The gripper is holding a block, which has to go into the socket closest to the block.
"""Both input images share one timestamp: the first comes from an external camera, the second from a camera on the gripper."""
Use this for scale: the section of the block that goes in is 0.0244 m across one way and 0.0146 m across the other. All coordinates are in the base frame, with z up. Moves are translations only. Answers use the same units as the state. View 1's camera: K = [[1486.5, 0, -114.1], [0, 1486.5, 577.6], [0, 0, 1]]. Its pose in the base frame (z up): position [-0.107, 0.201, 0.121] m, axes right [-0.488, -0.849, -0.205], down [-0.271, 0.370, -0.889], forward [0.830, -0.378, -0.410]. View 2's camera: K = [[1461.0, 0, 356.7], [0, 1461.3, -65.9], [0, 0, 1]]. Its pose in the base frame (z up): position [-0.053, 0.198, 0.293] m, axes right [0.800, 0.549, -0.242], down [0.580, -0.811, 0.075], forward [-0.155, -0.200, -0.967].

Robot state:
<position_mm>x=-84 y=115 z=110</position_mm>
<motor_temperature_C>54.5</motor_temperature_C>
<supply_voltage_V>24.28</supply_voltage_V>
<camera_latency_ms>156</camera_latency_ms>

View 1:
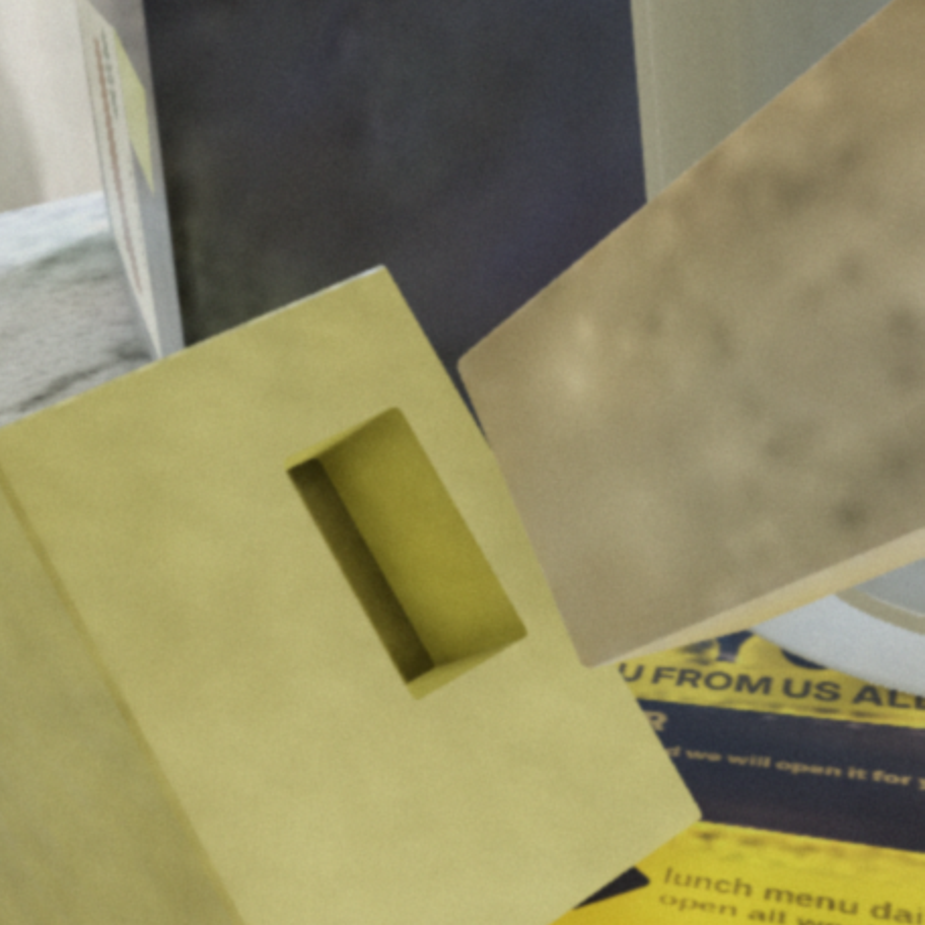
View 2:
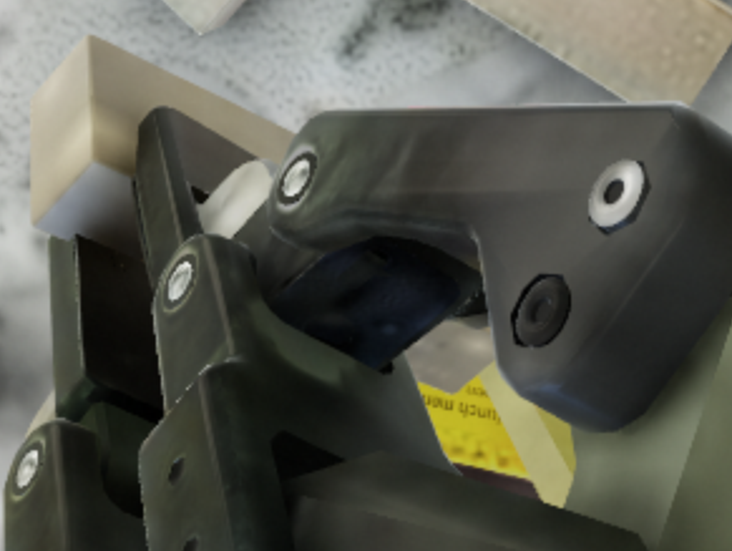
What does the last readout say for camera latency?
156 ms
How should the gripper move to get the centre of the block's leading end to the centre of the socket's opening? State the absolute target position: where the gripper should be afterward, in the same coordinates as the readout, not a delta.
x=-58 y=107 z=95
